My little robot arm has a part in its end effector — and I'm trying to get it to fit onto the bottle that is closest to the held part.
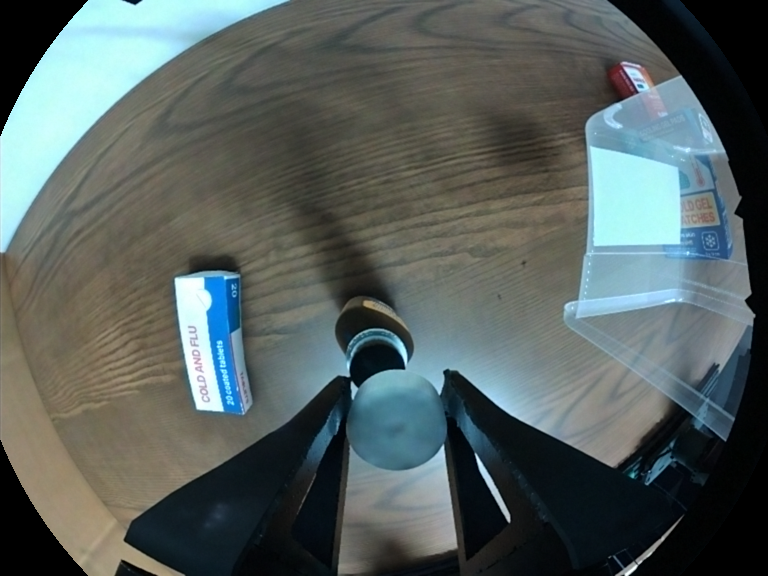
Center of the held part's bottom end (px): (397, 411)
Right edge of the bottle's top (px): (406, 366)
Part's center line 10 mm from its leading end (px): (396, 425)
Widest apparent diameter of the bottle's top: 57 px
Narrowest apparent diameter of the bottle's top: 52 px
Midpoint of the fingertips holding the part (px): (395, 387)
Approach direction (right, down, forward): [-0.05, -0.09, 0.99]
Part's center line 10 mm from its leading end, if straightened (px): (400, 426)
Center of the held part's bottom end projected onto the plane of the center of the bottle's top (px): (390, 375)
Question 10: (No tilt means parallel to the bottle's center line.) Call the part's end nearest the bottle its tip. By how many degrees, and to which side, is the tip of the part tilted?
6° to the right
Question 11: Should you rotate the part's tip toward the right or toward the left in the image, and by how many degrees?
Toward the left, 6°
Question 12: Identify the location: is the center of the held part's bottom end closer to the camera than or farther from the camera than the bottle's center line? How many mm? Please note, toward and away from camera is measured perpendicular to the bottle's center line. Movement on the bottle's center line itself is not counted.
3.1 mm farther
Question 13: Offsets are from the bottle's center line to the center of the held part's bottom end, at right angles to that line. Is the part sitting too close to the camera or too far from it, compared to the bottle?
Too far
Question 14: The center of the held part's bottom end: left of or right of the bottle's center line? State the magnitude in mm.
5.2 mm right
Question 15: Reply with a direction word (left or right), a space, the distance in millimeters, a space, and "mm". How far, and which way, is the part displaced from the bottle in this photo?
right 5.2 mm
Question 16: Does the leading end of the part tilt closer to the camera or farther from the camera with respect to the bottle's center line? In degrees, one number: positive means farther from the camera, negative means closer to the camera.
4
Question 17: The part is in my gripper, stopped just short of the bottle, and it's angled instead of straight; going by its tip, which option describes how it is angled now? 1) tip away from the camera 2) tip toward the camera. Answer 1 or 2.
1
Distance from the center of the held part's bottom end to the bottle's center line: 6.0 mm
